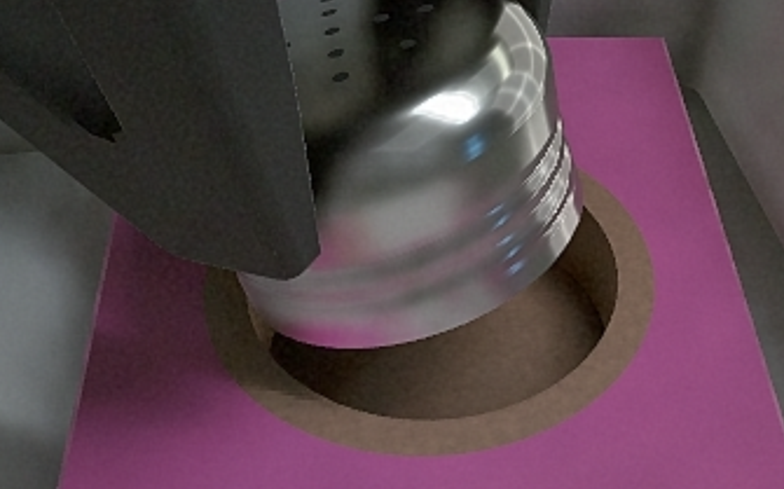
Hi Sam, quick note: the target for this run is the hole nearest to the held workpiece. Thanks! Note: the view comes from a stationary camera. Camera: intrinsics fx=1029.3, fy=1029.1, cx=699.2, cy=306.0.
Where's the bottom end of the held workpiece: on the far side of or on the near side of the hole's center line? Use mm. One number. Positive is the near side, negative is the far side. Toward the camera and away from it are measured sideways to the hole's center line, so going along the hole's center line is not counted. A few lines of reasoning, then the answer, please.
Leading end at (417, 228), hole at (439, 271)
Gap along the axis ≈ 6.7 mm
Pushed straight in, it lands at (421, 274)
Its miss has a component of 1.5 px to the near side
Scale that way ≈ 7.16 px/mm
Offset = 1.5 / 7.16 = 0.2 mm
Answer: 0.2
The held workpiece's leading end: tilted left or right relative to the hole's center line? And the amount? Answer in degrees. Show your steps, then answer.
Leading end at (417, 228)
20 mm back along its center line: (339, 45)
If it were straight, that would be at (403, 59)
The difference has a component of 64.3 px left
At about 12.4 px/mm, that's 64.3 / 12.4 = 5.2 mm
Its top leans asin(5.2 / 20) = 15° that way, so its leading end points right
Answer: Right, 15 deg
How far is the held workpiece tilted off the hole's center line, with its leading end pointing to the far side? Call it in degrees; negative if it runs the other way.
-10
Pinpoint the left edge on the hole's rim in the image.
(246, 283)
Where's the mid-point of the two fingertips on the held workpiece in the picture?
(381, 141)
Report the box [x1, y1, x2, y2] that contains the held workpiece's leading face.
[247, 132, 583, 349]
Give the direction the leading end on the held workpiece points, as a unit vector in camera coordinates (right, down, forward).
[0.15, 0.73, 0.67]
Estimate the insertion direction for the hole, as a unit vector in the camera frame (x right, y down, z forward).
[-0.15, 0.65, 0.75]
